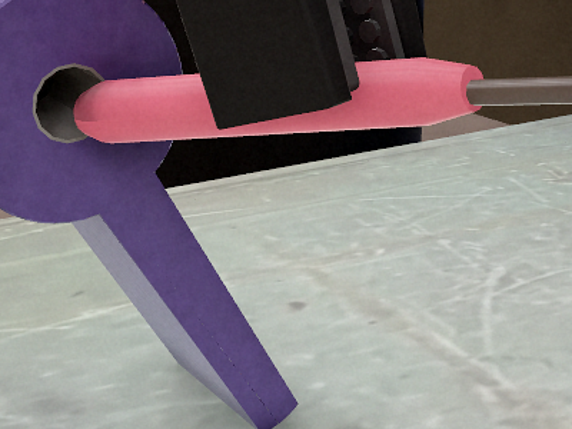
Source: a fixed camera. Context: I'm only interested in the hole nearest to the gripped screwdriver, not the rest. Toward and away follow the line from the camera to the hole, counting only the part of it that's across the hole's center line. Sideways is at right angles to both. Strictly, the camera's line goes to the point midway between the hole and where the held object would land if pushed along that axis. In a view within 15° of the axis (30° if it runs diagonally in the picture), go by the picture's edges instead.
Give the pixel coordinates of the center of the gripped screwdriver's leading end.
(89, 113)
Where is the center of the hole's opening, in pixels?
(71, 103)
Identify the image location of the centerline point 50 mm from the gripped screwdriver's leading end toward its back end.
(331, 99)
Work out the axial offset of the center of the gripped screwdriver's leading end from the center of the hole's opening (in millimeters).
1.4 mm
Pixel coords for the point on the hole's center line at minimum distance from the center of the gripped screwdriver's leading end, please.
(75, 105)
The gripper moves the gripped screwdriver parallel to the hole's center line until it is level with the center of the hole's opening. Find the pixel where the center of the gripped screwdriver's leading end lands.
(86, 111)
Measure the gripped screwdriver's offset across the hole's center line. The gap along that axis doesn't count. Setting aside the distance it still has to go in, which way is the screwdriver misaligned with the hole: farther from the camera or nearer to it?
Farther
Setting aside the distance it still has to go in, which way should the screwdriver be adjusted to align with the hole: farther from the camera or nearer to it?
Nearer
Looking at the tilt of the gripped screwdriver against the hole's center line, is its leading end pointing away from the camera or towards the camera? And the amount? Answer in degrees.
Towards, 10°
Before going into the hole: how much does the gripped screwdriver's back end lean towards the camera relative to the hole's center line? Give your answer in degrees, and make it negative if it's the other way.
-10
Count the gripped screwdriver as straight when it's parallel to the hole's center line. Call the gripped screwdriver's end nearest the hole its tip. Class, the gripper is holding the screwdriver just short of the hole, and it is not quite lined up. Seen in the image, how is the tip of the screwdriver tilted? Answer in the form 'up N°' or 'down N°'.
down 22°
